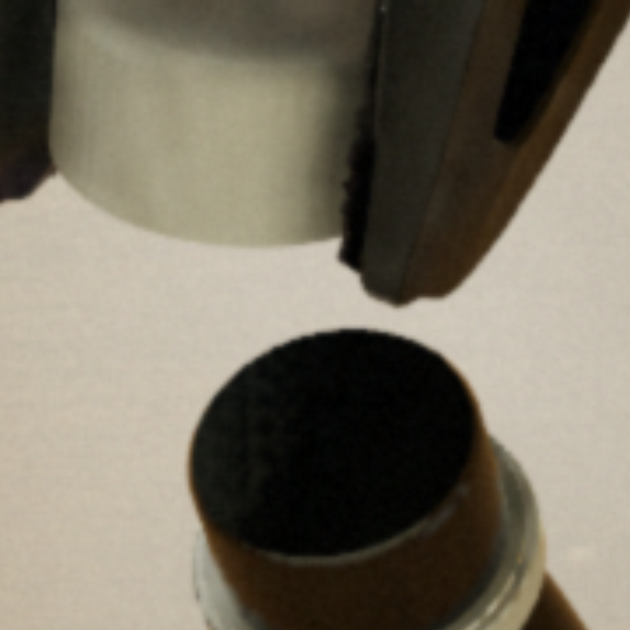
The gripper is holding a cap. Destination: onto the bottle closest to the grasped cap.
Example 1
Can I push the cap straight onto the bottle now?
Not yet. Tilt the cap's rear end 18° to the left and 16° toward the viewer, pivoting on its leading end. Then guide it straight on.
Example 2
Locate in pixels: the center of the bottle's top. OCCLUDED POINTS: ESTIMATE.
(332, 441)
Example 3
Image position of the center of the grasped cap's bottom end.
(241, 150)
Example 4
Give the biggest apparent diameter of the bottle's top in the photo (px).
302
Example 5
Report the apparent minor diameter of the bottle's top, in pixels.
233
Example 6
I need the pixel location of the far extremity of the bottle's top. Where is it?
(297, 330)
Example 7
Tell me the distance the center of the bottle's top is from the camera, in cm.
57.3 cm
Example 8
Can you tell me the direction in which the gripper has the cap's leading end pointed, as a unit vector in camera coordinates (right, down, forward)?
[-0.03, 0.83, 0.55]
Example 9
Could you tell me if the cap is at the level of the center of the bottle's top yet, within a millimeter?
No
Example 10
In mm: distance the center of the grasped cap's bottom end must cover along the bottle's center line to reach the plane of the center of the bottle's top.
37.6 mm
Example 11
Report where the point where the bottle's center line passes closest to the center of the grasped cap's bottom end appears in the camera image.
(241, 152)
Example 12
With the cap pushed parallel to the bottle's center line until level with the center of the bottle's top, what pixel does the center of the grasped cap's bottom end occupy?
(332, 439)
